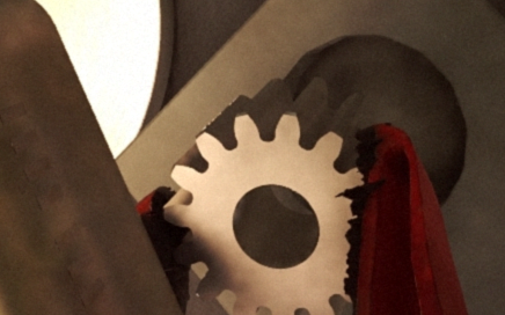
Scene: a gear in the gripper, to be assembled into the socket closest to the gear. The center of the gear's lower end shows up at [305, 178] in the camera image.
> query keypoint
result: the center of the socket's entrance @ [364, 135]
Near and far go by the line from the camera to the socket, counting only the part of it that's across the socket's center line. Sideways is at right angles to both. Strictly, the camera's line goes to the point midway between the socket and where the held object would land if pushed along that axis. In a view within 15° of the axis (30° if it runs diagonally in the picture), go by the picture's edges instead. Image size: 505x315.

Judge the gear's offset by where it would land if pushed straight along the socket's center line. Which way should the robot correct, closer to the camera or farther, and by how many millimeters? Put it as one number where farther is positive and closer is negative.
-9 mm
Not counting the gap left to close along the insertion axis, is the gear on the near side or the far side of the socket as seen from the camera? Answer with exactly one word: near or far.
far
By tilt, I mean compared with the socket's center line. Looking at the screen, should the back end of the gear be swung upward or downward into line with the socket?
upward
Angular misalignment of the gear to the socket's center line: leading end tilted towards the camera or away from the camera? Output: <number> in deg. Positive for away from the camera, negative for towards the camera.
+2
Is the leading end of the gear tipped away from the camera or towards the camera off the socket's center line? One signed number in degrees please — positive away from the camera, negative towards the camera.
+2
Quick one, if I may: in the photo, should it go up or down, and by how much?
Up, 1 mm
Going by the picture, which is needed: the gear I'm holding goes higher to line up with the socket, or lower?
higher
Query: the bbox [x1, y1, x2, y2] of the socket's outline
[270, 34, 465, 234]
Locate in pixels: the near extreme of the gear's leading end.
[393, 125]
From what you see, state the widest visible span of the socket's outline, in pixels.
204 px
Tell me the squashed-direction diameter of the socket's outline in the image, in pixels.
191 px
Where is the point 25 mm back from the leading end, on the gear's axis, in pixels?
[275, 226]
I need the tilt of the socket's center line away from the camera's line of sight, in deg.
19°
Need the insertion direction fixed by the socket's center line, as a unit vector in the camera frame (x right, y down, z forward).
[0.39, -0.08, 0.92]
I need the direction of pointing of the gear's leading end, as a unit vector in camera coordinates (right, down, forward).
[0.26, -0.21, 0.94]
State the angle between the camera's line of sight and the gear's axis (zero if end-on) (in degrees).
23°
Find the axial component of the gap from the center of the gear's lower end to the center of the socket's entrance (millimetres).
19 mm
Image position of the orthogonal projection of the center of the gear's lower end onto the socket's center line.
[337, 150]
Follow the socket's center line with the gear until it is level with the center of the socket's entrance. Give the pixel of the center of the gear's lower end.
[334, 160]
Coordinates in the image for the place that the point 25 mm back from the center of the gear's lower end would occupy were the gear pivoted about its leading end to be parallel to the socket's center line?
[257, 206]
